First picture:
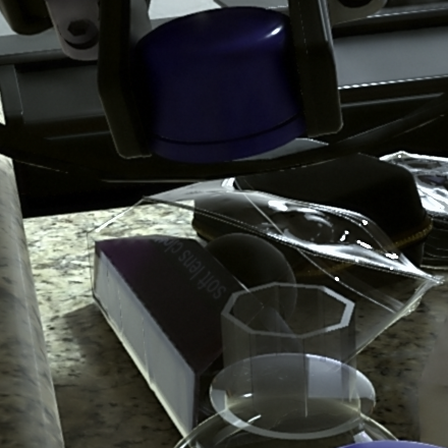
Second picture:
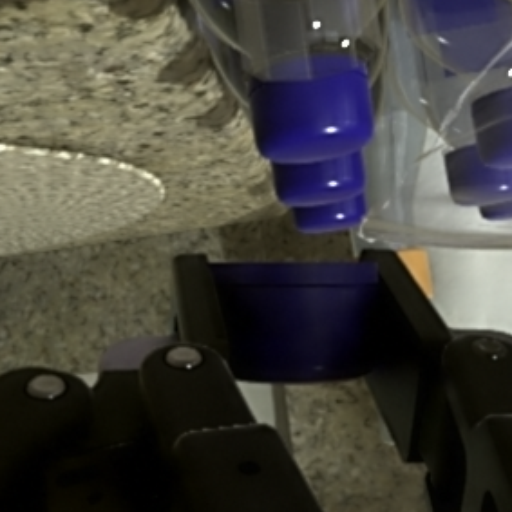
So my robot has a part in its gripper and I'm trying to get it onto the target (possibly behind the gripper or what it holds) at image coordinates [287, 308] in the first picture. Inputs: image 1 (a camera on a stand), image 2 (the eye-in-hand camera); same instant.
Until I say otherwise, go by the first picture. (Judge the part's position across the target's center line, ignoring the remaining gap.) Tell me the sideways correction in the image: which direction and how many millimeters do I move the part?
Right, 9.4 mm
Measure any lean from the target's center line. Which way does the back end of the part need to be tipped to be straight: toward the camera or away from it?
The back end needs to be tipped away from the camera.
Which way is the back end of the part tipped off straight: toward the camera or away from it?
The back end is tipped toward the camera.
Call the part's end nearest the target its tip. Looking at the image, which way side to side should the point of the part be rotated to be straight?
Left
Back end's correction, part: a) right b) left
a
